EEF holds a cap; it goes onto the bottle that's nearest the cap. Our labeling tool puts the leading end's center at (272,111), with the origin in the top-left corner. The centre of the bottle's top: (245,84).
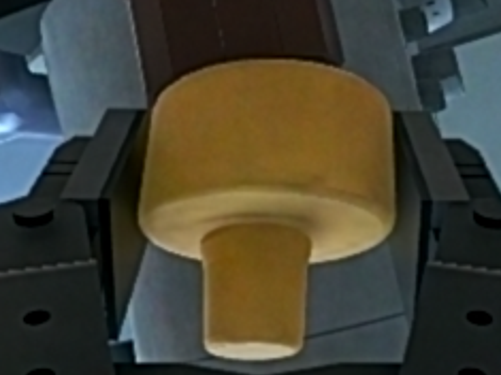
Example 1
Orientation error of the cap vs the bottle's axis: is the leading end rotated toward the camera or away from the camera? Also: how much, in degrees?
14° away
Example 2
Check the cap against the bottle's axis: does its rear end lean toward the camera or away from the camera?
toward
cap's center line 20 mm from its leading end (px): (271,225)
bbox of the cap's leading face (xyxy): [153, 55, 390, 156]
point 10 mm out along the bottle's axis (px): (256,140)
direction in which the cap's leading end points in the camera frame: [-0.01, -0.89, 0.45]
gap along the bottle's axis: 6.1 mm
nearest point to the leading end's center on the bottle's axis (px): (252,118)
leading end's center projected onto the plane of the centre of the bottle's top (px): (265,77)
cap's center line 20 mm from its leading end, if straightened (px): (297,228)
